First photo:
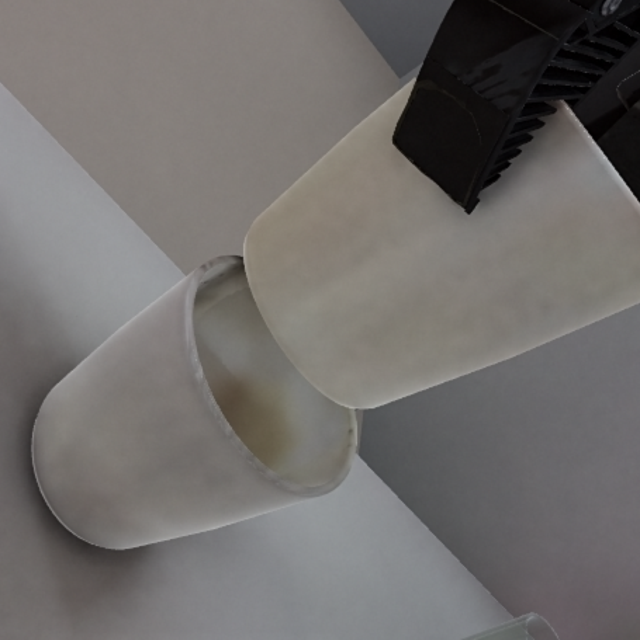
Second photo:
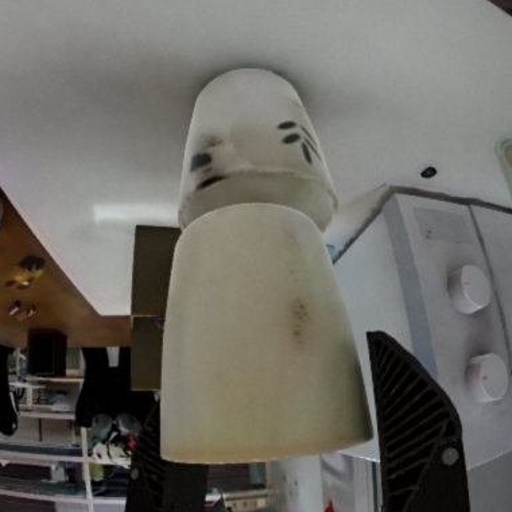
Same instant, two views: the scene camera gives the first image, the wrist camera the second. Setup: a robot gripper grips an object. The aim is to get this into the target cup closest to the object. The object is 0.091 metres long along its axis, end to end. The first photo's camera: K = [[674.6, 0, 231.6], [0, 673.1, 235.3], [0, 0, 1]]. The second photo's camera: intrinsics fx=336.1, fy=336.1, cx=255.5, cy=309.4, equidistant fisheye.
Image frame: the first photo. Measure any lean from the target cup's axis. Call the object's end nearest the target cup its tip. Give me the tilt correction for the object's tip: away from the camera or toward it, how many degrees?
Away from the camera, 3.4°

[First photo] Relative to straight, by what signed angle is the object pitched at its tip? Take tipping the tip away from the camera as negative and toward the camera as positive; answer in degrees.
+3.4°

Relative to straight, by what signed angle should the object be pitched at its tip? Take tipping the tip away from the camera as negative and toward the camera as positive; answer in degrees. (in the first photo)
-3.4°

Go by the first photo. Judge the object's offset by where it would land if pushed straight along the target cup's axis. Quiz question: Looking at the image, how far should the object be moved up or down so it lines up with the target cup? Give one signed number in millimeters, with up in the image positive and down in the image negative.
-9.7 mm

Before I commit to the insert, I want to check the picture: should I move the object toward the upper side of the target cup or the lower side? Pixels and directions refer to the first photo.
Move it toward the lower side in the picture.

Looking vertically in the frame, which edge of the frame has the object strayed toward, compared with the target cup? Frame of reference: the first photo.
The top edge

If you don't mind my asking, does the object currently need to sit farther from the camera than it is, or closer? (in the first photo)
closer

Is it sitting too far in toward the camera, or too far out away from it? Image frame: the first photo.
Too far out away from it

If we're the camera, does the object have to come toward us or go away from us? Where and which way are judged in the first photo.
toward us

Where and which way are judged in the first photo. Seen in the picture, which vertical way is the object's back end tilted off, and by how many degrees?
Up, 2.2°

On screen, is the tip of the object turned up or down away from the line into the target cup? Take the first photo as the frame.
down
